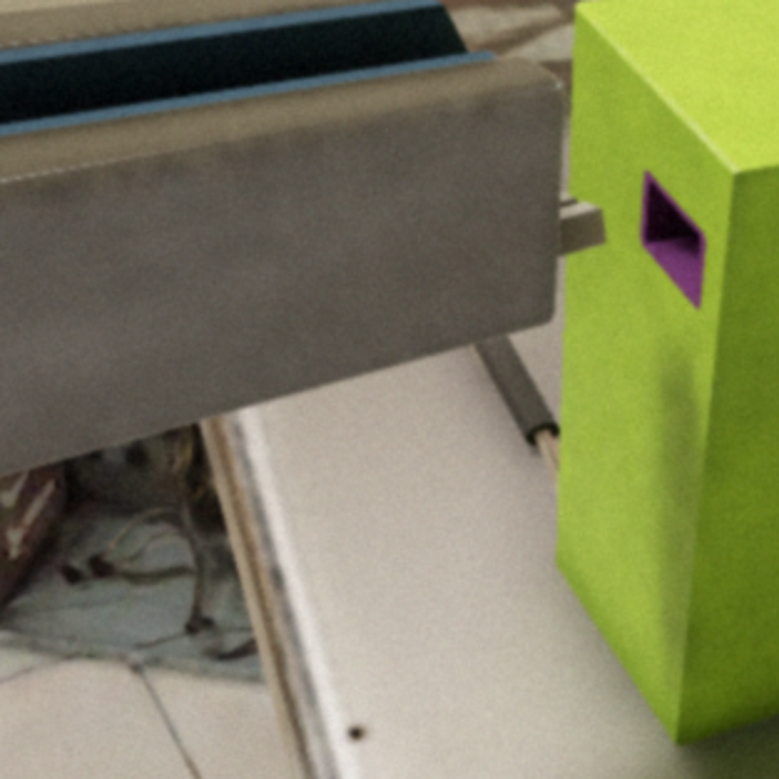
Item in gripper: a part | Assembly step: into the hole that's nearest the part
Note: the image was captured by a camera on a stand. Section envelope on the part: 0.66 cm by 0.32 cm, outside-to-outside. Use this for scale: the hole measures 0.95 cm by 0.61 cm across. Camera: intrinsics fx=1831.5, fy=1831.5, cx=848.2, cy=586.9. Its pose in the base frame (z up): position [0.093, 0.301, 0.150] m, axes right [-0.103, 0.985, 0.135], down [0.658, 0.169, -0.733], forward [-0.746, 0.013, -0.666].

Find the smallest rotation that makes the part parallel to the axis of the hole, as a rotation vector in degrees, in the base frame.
[0, 0, -8]

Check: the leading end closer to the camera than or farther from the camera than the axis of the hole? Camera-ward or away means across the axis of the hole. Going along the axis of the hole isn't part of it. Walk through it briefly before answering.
Leading end at (584, 217), hole at (672, 239)
Gap along the axis ≈ 6.6 mm
Pushed straight in, it lands at (656, 204)
Its miss has a component of 8.2 px farther from the camera
Scale that way ≈ 4.89 px/mm
Offset = 8.2 / 4.89 = 1.7 mm
Answer: Farther

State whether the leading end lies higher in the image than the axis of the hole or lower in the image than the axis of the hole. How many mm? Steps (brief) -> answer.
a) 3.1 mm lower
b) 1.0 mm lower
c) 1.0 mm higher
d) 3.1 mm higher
Leading end at (584, 217), hole at (672, 239)
Gap along the axis ≈ 6.6 mm
Pushed straight in, it lands at (656, 204)
Its miss has a component of 37.4 px up in the image
Scale that way ≈ 12.18 px/mm
Offset = 37.4 / 12.18 = 3.1 mm
Answer: d

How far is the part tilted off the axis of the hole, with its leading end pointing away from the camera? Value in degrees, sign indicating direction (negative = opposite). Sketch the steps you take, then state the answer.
If it were straight, the part would be seen about 68° from end-on
It's seen about 62° from end-on
Its back end leans 68 - 62 = 6° closer to the camera, so its leading end points farther from the camera
Answer: +6

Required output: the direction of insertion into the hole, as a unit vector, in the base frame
[-0.60, 0.80, 0.00]

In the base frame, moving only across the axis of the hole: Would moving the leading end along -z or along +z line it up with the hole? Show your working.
Move down in the image ≈ 3.1 mm, along [0.46, 0.34, -0.82]
Move farther from the camera ≈ -1.7 mm, along [-0.66, -0.49, -0.57]
z: 3.1 × -0.82 + -1.7 × -0.57 = -1.6 mm
Answer: -z

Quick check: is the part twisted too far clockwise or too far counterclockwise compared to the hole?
counterclockwise

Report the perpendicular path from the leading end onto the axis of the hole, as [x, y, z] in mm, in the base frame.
[2.5, 1.9, -1.6]

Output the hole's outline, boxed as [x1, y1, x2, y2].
[644, 178, 700, 300]

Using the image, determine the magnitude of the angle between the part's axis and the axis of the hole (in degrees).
8°
